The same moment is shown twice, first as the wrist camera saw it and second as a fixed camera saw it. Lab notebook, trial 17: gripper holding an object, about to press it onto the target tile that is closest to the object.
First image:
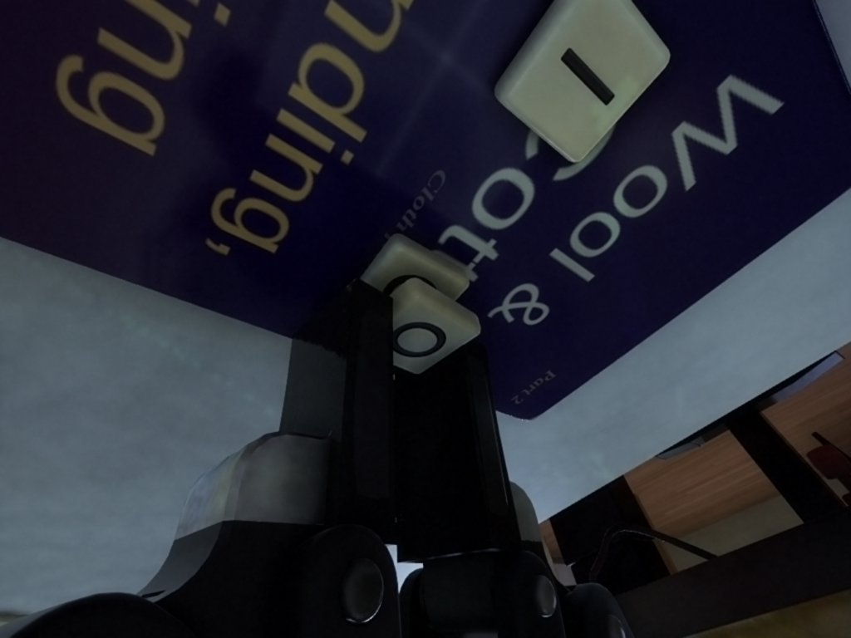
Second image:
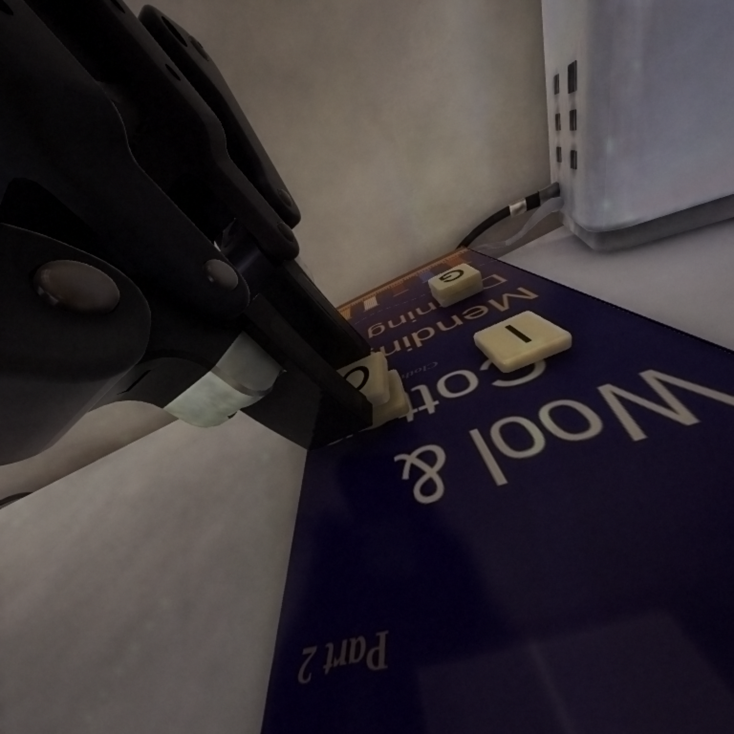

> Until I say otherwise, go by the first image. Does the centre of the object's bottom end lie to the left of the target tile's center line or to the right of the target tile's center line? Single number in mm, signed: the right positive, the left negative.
0.1
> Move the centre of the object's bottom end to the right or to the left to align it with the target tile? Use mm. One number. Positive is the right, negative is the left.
-0.1
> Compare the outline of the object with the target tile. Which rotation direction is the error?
Clockwise
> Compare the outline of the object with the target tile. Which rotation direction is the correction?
Counterclockwise
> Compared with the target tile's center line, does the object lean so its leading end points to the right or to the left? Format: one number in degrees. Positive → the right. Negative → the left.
1
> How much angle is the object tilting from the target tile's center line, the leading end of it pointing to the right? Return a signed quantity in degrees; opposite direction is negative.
1
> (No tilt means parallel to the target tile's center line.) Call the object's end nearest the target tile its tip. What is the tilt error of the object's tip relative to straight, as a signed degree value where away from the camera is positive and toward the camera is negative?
-6°
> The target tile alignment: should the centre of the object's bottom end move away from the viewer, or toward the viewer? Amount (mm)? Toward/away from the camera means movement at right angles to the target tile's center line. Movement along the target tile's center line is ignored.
2.7 mm toward
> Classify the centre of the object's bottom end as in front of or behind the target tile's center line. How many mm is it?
2.7 mm behind
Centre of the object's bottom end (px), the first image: x=414, y=323
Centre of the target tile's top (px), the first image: x=409, y=297
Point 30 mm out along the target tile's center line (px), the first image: x=431, y=422
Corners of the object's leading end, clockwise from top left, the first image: x=347, y=330, x=413, y=273, x=480, y=316, x=416, y=361
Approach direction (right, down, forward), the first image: [-0.14, -0.68, 0.72]
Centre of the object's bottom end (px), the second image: x=361, y=388
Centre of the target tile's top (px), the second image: x=373, y=394
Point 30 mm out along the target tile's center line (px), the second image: x=327, y=317
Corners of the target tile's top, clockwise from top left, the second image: x=347, y=387, x=395, y=366, x=406, y=403, x=347, y=426
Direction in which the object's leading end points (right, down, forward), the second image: [0.50, 0.66, 0.55]
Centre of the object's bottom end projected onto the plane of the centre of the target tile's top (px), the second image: x=368, y=399
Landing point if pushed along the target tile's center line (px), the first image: x=411, y=306
